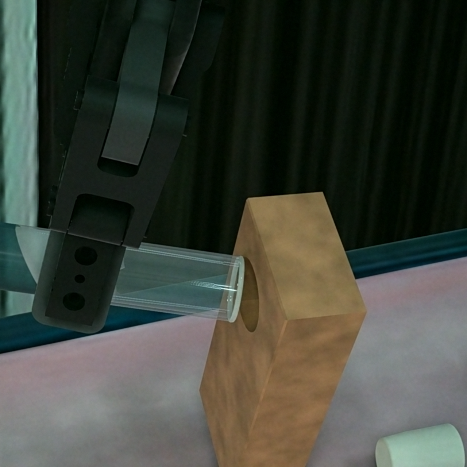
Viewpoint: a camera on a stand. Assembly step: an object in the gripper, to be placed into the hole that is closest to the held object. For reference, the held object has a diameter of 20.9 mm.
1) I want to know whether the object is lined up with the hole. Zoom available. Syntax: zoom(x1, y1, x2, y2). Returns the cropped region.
zoom(60, 160, 280, 380)
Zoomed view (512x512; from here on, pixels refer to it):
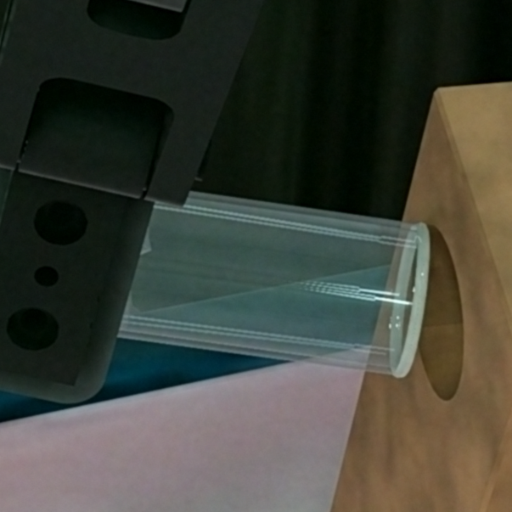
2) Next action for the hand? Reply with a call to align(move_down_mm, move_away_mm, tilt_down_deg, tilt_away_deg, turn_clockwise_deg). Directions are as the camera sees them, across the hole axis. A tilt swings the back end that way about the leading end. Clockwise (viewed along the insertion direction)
align(1.9, 3.0, 14, -8, 0)
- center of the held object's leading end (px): (415, 300)
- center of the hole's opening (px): (437, 312)
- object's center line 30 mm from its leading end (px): (191, 269)
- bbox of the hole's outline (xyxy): [411, 223, 463, 400]
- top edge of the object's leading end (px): (425, 222)
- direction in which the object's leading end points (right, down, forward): [0.98, 0.14, 0.12]
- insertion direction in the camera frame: [0.96, -0.09, 0.27]
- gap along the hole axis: 3.7 mm
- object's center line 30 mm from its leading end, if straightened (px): (194, 323)
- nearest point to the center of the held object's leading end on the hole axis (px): (410, 315)
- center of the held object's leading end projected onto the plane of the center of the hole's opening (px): (441, 297)
